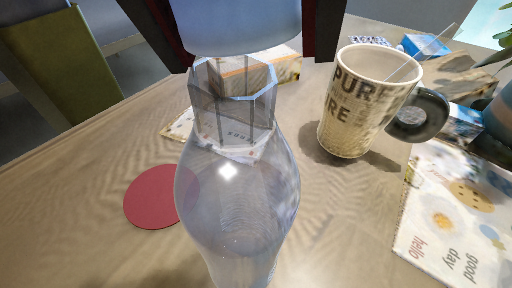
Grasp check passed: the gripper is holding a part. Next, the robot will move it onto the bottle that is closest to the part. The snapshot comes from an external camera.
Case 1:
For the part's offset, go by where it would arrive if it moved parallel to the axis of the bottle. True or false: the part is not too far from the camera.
False
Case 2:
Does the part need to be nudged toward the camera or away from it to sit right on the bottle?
Toward it
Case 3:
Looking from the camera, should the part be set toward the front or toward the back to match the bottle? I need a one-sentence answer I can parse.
It should be set toward the front.
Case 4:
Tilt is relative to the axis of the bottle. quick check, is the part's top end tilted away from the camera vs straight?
yes
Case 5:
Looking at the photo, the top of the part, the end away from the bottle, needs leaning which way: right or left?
right
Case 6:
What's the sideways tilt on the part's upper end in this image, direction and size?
Left, 10°
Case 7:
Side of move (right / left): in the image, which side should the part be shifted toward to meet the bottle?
Left
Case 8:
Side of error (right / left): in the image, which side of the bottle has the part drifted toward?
Right
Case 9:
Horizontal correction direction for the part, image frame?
left
